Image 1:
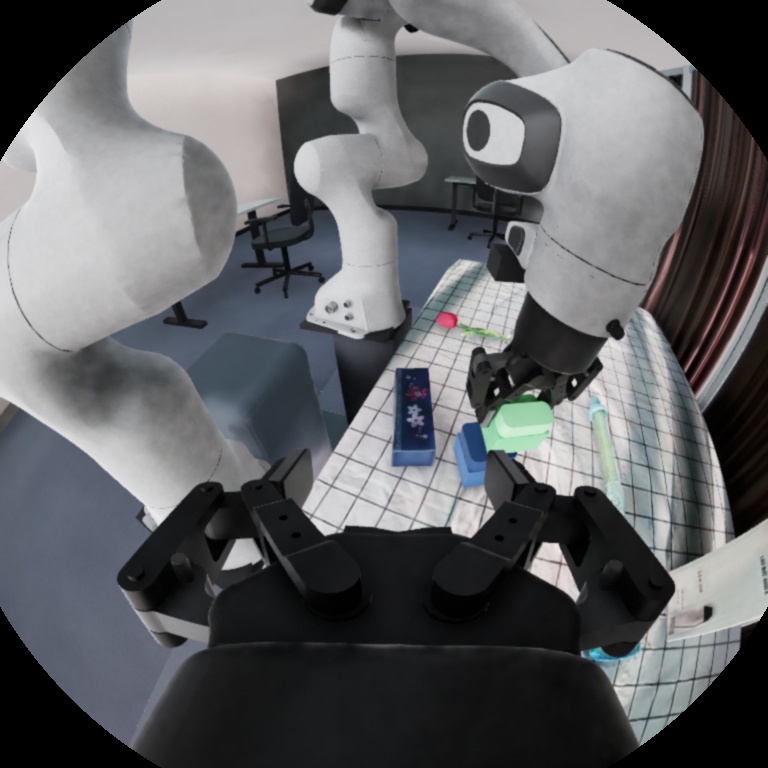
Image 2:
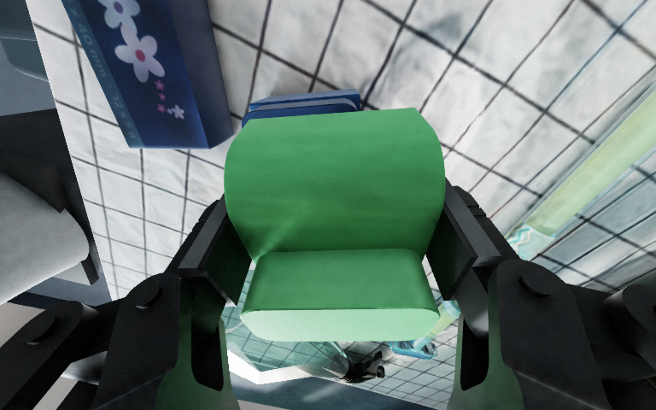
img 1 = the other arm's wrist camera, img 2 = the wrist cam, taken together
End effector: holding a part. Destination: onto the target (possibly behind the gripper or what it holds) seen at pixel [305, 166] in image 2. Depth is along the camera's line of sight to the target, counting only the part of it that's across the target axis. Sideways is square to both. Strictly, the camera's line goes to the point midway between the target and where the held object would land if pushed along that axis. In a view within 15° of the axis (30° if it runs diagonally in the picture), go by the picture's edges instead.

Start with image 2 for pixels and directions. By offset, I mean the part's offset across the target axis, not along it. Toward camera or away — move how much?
4.2 mm away from the camera.
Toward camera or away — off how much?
4.2 mm toward the camera.
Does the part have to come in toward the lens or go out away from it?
out
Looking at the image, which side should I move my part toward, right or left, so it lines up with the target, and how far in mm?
Left, 16.0 mm
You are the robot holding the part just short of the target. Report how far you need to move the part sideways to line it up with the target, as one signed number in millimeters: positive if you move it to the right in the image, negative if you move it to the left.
-16.0 mm
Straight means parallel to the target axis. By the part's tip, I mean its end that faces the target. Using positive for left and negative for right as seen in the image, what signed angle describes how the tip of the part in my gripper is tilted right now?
4.2°
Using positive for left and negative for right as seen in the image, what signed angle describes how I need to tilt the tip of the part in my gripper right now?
-4.2°
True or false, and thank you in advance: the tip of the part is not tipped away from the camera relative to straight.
True
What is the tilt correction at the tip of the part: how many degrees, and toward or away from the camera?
8.7° away from the camera
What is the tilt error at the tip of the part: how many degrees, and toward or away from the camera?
8.7° toward the camera
